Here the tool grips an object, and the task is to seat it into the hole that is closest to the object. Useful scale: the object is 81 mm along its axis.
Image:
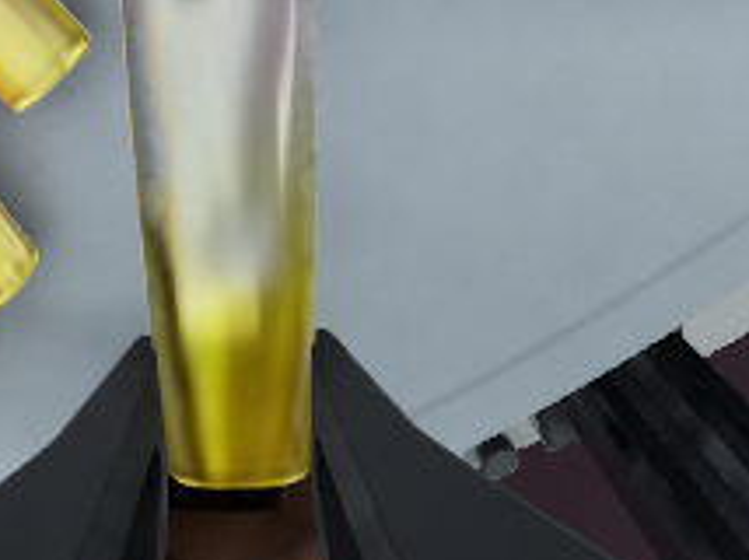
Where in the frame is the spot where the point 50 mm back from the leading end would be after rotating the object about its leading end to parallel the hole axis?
[265, 133]
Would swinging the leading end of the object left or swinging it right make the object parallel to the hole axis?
Left
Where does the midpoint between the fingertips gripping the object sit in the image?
[234, 367]
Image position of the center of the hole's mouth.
[207, 485]
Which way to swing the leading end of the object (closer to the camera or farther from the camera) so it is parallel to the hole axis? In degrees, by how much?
Closer, 8°
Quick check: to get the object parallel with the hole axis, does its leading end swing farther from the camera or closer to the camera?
Closer
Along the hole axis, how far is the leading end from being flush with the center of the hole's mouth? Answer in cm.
0.3 cm
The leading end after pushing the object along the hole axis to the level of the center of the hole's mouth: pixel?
[238, 485]
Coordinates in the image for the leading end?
[240, 468]
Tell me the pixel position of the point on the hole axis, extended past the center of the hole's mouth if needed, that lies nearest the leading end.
[208, 467]
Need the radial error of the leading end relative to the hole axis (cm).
0.5 cm
